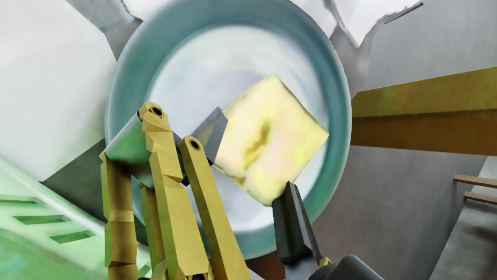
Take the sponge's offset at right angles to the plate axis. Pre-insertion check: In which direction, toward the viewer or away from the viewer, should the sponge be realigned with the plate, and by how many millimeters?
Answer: Away from the viewer, 18.1 mm
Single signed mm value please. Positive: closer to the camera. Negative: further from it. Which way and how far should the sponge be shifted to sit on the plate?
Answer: -18.1
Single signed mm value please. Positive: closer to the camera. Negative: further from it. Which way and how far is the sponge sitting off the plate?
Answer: 18.1
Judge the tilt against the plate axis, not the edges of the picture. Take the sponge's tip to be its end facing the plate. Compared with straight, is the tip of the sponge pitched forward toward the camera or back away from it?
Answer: The tip is pitched back away from the camera.
